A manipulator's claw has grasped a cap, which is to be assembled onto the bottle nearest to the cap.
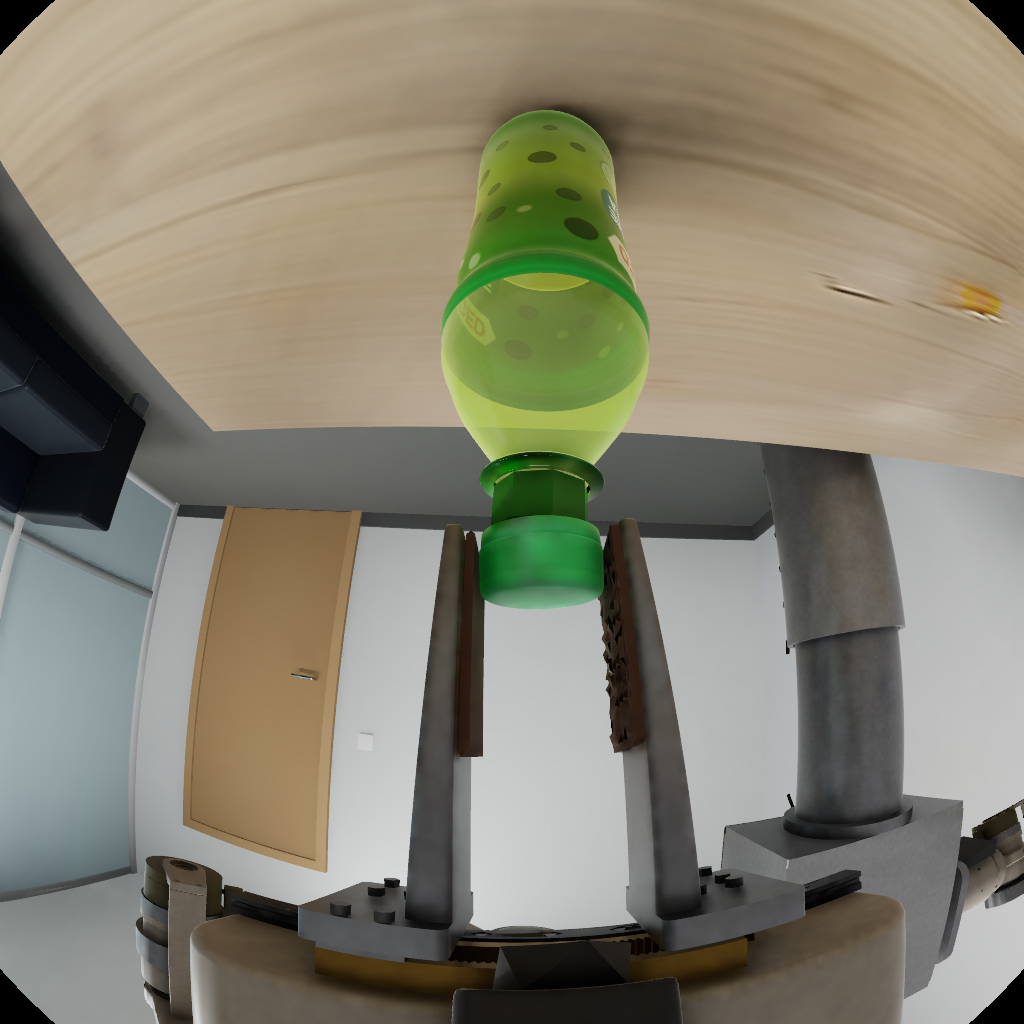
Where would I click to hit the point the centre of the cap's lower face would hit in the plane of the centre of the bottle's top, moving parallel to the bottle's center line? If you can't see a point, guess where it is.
(540, 532)
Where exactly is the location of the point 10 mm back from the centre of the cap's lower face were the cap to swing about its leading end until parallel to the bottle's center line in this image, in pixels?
(539, 577)
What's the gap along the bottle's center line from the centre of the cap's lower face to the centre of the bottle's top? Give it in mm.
1 mm
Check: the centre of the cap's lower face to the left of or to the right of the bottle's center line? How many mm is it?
0 mm
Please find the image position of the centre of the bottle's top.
(540, 533)
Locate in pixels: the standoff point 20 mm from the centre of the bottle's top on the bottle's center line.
(537, 612)
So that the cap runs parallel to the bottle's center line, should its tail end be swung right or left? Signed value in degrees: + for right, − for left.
-4
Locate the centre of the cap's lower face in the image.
(540, 537)
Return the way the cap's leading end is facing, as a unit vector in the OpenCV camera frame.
[-0.01, -0.92, 0.39]
